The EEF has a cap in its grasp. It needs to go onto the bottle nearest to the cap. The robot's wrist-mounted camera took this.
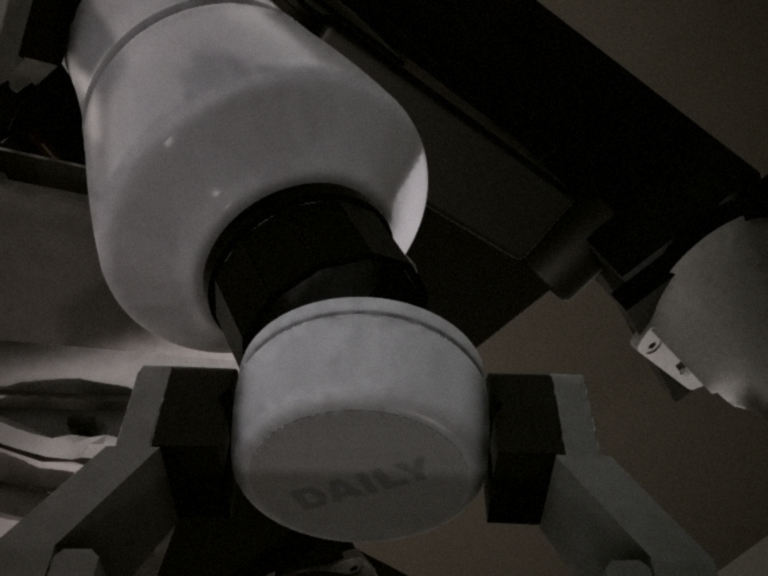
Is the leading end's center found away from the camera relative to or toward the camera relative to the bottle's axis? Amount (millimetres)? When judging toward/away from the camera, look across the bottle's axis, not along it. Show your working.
Leading end at [362, 384], bottle at [338, 334]
Gap along the axis ≈ 10.0 mm
Pushed straight on, it lands at [339, 343]
Its miss has a component of 8.7 px away from the camera
Scale that way ≈ 3.73 px/mm
Offset = 8.7 / 3.73 = 2.3 mm
=> Away, 2.3 mm

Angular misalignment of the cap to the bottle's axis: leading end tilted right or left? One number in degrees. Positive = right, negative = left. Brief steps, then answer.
Leading end at [362, 384]
10 mm back along its center line: [360, 433]
If it were straight, that would be at [388, 429]
The difference has a component of 26.0 px left
At about 6.44 px/mm, that's 26.0 / 6.44 = 4.0 mm
Its back end leans asin(4.0 / 10) = 24° that way, so its leading end points right
=> 24

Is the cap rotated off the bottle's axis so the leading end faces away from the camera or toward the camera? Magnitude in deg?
Away, 10 deg

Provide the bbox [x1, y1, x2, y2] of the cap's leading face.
[239, 295, 485, 458]

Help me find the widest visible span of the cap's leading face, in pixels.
246 px

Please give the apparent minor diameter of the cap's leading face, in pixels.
163 px

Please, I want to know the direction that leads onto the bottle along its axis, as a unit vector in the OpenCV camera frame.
[-0.42, -0.63, 0.65]

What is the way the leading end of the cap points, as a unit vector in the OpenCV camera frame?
[0.01, -0.68, 0.74]

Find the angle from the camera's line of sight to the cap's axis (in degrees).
49 deg

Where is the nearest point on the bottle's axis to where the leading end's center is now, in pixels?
[361, 375]

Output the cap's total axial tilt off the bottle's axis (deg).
26 deg
